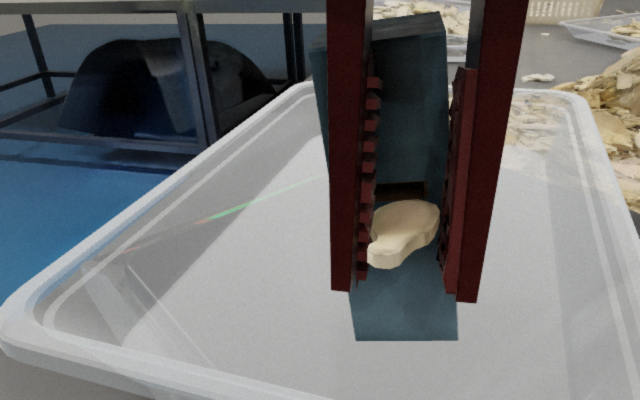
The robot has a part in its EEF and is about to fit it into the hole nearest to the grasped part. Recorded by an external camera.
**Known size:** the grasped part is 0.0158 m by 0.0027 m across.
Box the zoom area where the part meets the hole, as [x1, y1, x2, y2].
[290, 80, 530, 320]
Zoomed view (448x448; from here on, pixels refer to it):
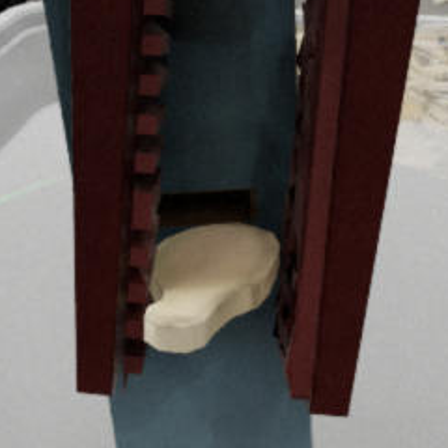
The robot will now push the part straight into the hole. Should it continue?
Not yet. Tilt the part's rear end 7° right and 10° farther from the camera, pivoting on its leading end. Shift the part 5.2 mm left and 2.0 mm closer to the camera. Then slide it straight in.
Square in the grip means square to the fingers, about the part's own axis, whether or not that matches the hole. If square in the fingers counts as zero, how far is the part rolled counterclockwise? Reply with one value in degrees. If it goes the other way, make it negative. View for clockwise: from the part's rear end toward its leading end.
10
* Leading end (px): (222, 232)
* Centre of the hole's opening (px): (183, 209)
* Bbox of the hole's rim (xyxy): [115, 188, 252, 229]
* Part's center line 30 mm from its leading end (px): (187, 321)
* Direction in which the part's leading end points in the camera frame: [0.28, -0.30, 0.91]
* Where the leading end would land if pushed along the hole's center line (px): (222, 224)
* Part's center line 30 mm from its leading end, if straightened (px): (221, 370)
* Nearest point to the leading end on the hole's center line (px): (183, 217)
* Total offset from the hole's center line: 5.6 mm
